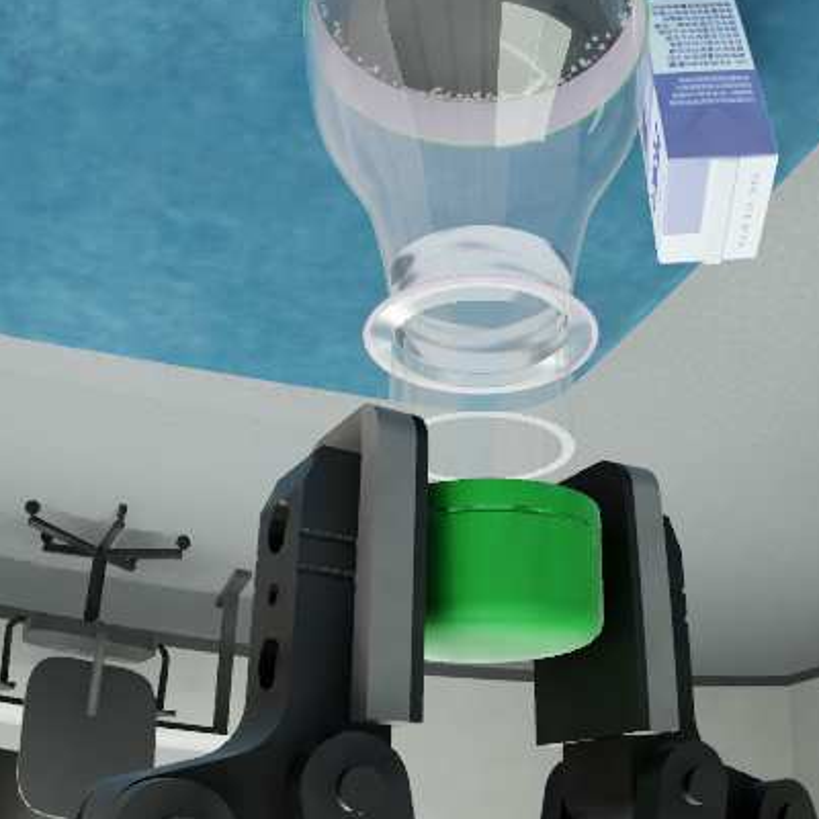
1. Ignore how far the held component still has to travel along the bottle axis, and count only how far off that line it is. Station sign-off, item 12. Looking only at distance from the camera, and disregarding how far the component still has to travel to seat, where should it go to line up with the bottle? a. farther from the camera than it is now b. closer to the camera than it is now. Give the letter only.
b
